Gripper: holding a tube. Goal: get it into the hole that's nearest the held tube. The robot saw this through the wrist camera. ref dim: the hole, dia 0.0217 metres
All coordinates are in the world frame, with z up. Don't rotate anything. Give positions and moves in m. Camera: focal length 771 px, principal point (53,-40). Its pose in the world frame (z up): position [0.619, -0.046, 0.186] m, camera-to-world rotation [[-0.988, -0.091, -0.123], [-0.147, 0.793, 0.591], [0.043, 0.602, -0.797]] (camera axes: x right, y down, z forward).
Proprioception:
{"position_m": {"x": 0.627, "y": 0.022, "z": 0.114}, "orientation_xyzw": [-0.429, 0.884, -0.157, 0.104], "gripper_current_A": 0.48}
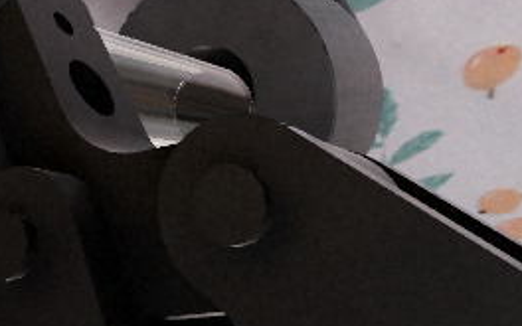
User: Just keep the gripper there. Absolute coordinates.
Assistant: {"x": 0.627, "y": 0.022, "z": 0.114}
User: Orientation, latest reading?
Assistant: [-0.429, 0.884, -0.157, 0.104]
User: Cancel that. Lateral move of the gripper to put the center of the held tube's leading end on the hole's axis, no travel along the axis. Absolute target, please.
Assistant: {"x": 0.630, "y": 0.022, "z": 0.109}
